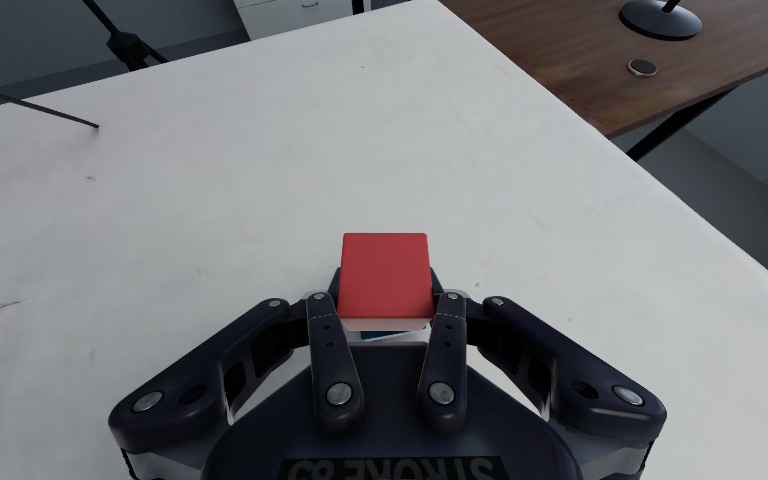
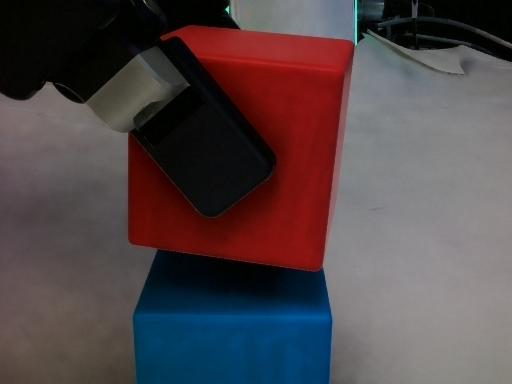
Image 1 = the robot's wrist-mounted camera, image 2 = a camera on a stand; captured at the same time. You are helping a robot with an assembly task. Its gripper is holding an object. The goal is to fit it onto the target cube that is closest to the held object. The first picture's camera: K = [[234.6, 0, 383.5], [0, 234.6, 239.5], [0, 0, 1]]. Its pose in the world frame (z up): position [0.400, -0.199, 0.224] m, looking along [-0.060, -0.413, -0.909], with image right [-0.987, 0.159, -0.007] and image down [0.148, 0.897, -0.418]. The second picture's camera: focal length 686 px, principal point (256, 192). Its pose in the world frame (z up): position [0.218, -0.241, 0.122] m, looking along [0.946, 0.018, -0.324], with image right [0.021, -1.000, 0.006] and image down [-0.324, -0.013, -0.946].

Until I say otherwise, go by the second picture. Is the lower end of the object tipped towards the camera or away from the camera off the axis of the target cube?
away
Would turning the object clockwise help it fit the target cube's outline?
No.
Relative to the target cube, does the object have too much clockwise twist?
Yes.
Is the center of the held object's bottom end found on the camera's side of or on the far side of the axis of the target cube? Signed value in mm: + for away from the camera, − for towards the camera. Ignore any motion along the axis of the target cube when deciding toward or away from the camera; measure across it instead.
2.7
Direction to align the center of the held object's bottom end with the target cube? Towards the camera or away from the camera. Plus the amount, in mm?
towards, 2.7 mm
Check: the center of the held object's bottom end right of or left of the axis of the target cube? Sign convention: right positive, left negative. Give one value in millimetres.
1.5
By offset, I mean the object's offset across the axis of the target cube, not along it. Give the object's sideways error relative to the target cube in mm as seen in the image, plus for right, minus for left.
+1.5 mm
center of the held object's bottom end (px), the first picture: (384, 295)
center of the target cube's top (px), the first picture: (388, 300)
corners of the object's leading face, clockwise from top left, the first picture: (352, 264), (416, 264), (421, 331), (348, 331)
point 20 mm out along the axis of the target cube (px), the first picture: (388, 294)
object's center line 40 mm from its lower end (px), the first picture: (385, 276)
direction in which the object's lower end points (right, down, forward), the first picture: [-0.01, 0.48, 0.88]
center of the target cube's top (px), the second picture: (236, 272)
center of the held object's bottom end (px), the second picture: (241, 222)
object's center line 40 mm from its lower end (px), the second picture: (251, 80)
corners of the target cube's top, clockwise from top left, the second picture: (160, 236), (319, 238), (333, 317), (130, 314)
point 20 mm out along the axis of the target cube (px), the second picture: (235, 205)
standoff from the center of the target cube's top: 13.8 mm
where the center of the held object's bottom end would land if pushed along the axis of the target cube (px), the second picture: (241, 267)
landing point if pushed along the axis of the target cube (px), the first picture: (384, 298)
